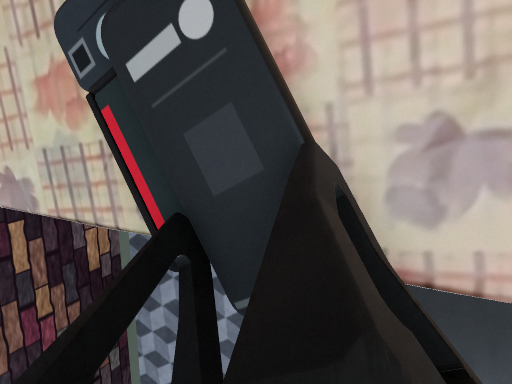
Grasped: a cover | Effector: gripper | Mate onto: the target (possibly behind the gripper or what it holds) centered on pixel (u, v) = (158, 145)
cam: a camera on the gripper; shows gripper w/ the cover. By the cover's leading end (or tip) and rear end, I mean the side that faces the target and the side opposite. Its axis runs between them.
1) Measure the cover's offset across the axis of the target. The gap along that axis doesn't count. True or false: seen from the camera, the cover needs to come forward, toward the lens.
False
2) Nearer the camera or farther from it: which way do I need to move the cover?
Farther from it.
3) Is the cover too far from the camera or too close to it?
Too close to the camera, by 32.7 mm.
